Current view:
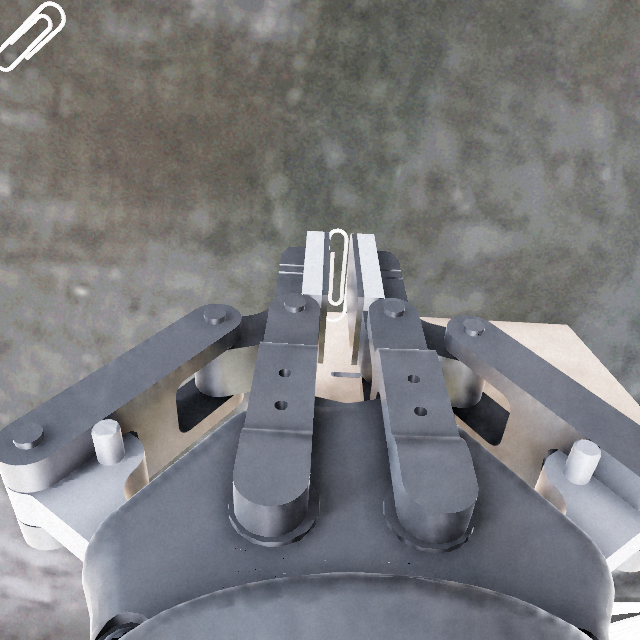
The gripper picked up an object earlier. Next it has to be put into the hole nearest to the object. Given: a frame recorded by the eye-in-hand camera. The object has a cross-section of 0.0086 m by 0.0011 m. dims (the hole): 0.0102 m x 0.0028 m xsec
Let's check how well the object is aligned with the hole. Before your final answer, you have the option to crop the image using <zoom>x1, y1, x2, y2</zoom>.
<zoom>240, 190, 440, 390</zoom>
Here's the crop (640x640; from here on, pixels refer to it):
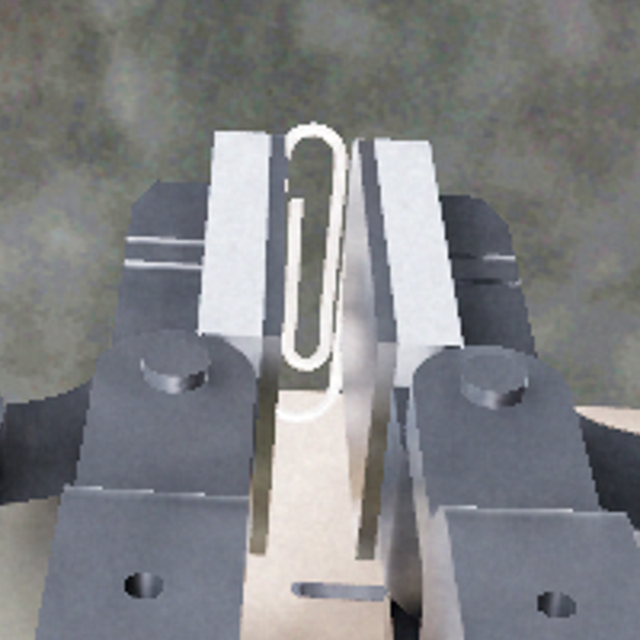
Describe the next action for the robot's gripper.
Tilt the object's back end 11.6 degrees towards the camera, pivoting on its leading end. Move the object 6.8 mm right and 9.4 mm towards the camera. Then guide it straight in.
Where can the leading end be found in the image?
[295, 422]
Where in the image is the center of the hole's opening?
[351, 592]
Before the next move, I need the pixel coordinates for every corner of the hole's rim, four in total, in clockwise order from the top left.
[297, 582], [402, 587], [404, 601], [298, 596]
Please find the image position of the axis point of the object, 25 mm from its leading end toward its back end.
[318, 167]
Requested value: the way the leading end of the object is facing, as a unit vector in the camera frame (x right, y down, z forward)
[-0.08, 0.97, 0.22]
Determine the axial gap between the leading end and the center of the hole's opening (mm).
13.2 mm
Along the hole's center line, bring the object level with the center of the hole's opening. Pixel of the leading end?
[285, 541]
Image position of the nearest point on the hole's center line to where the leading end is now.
[362, 468]
